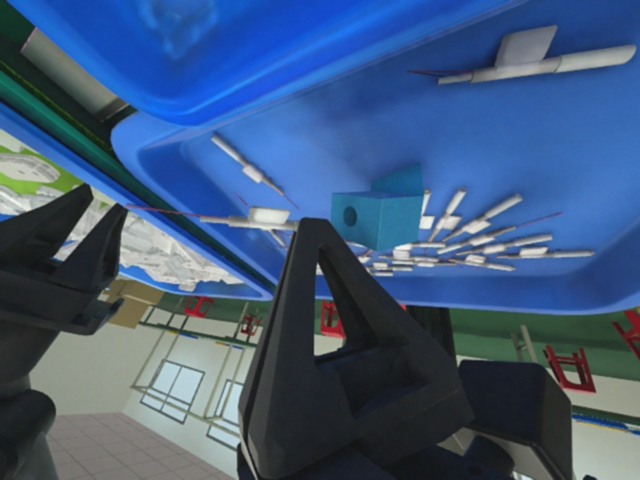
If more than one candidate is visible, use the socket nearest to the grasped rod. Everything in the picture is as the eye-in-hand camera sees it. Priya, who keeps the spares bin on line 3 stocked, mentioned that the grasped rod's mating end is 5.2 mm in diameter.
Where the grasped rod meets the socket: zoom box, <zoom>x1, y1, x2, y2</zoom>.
<zoom>260, 160, 390, 290</zoom>
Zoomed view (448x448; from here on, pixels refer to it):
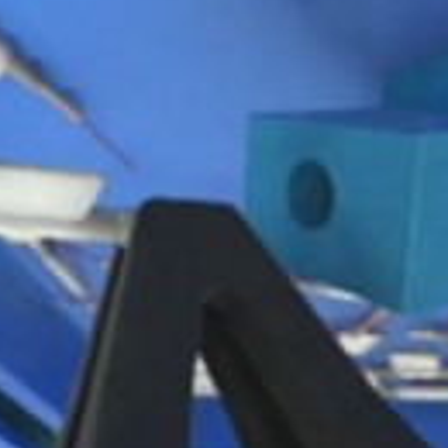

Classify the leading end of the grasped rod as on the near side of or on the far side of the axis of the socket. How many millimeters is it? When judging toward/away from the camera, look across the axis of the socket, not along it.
Far side, 2.1 mm

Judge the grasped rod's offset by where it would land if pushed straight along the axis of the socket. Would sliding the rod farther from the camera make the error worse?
Yes
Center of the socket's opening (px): [309, 194]

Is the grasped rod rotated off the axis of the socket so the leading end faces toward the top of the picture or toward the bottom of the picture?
Down

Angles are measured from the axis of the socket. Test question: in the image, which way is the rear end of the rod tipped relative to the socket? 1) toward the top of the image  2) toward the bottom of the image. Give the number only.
1
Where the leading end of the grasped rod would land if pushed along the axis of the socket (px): [304, 225]
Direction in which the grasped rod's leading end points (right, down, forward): [0.89, 0.04, 0.45]

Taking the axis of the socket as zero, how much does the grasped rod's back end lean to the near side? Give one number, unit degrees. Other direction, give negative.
-6

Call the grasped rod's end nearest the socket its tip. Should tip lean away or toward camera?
away
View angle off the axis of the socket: 49°
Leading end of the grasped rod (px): [244, 235]
